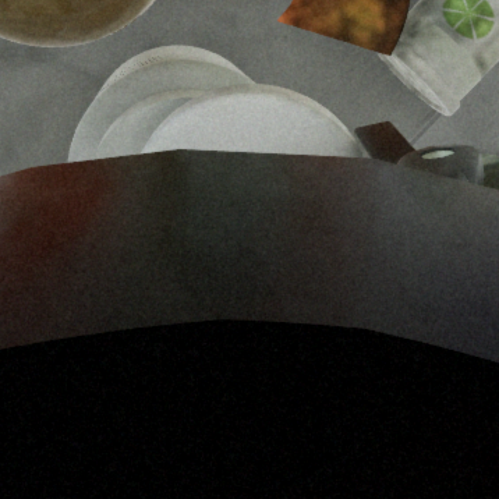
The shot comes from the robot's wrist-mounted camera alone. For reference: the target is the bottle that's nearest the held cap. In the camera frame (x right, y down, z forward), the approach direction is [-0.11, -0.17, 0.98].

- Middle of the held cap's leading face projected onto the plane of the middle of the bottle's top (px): [250, 198]
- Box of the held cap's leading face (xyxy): [131, 83, 371, 316]
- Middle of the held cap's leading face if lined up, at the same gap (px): [188, 203]
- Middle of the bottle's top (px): [188, 199]
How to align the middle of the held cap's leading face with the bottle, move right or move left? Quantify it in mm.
Left, 12.3 mm
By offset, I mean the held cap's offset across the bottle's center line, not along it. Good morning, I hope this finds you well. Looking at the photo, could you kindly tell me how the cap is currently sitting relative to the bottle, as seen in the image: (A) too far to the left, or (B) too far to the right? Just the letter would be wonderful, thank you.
B
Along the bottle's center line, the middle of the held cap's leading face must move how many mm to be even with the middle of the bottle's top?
Can't tell exactly when looking along the axis: probably 0 to 12 mm. A look from the side would settle it.
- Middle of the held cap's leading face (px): [252, 202]
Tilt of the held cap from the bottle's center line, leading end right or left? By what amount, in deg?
Right, 6°
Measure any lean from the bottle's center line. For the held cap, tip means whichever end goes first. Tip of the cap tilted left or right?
Right
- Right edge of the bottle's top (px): [290, 197]
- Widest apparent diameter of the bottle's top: 207 px
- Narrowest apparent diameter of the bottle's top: 198 px
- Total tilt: 6°
